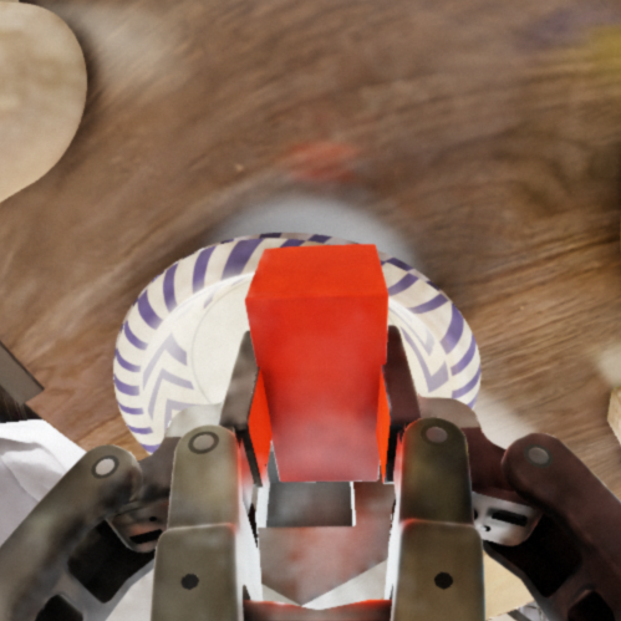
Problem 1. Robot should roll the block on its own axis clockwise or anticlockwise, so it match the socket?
anticlockwise

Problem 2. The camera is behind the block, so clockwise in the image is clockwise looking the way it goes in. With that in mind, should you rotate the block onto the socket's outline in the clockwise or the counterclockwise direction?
Rotate it in the counterclockwise direction.

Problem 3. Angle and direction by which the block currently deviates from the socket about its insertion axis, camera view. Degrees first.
2° clockwise

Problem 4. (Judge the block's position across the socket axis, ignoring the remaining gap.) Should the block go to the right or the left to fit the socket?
It should go to the left.

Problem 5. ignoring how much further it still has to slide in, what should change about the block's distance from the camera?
make it closer

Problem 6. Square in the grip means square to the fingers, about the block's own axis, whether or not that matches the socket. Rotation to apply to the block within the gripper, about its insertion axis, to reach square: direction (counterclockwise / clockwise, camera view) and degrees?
counterclockwise, 2°
